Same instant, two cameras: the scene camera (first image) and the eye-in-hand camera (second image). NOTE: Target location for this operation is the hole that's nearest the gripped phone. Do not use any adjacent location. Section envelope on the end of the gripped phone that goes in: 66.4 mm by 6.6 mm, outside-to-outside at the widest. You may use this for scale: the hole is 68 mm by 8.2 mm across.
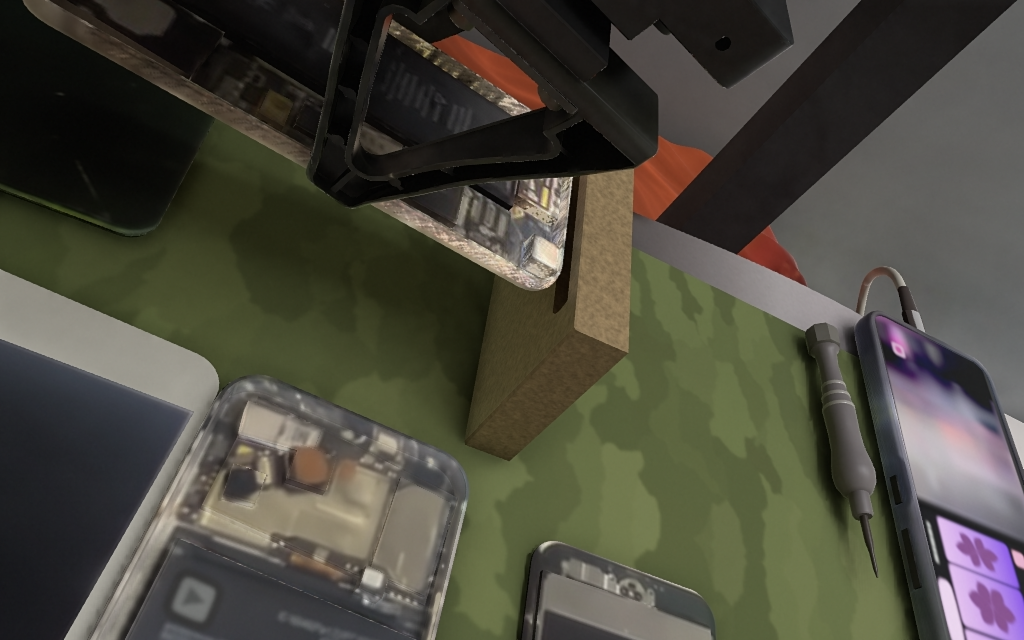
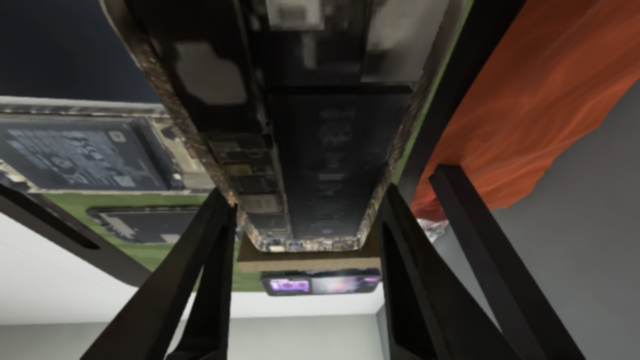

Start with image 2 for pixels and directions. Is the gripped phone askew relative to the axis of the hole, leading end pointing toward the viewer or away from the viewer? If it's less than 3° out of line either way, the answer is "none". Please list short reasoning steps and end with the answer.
Leading end at (310, 247)
50 mm back along its center line: (306, 210)
If it were straight, that would be at (306, 199)
The difference has a component of 9.8 px toward the viewer
At about 1.68 px/mm, that's 9.8 / 1.68 = 5.8 mm
Its back end leans asin(5.8 / 50) = 7° that way, so its leading end points away from the viewer
Answer: Away
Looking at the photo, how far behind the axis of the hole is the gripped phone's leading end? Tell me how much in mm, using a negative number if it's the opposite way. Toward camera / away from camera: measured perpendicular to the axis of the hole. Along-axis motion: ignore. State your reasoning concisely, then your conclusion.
Image 2: leading end at (310, 247), hole at (310, 246)
Image 1: leading end at (564, 216), hole at (568, 223)
Let g be the gap along the axis, d the offset away from image 2's camera, and s the offset to the right in image 2
s ≈ 0.0 mm
In image 2 it looks -0.4 mm out along the axis: 0.45 g + 0.9 d = -0.4
In image 1 it looks 2.0 mm out along the axis: 0.96 g + 0.17 d + 0.24 s = 2.0
Solving: g = 2.4 mm, d = -1.6 mm
Answer: -1.6
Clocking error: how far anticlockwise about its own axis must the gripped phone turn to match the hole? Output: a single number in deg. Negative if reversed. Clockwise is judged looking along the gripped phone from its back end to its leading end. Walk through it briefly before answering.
Across its leading end, its midline runs from (266, 248) to (353, 246)
Matched to the hole, that would run from (266, 248) to (353, 245)
So it's rolled about 0°
Answer: 0
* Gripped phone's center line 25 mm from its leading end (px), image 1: (492, 172)
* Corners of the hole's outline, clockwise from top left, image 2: (259, 242), (360, 239), (362, 250), (257, 253)
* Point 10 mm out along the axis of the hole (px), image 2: (309, 239)
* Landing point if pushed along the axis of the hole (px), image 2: (310, 248)
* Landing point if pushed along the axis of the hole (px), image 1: (571, 219)
